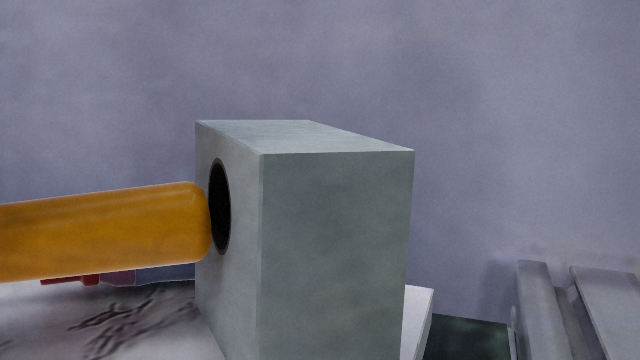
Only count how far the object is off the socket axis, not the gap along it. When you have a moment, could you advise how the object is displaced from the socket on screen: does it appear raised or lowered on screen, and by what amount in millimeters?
Lowered, 3 mm

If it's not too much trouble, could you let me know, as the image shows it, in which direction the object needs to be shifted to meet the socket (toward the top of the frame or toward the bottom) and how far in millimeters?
Toward the top of the frame, 3 mm

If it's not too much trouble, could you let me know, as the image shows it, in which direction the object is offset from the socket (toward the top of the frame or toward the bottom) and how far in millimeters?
Toward the bottom of the frame, 3 mm

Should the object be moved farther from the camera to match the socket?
No

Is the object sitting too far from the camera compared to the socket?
Yes

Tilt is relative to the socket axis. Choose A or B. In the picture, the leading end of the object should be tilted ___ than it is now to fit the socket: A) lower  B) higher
A

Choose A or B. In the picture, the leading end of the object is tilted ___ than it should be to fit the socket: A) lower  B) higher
B

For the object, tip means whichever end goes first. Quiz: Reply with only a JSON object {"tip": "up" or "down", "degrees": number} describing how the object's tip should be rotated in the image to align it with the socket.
{"tip": "down", "degrees": 3}

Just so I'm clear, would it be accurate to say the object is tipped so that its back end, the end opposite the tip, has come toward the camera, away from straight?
No
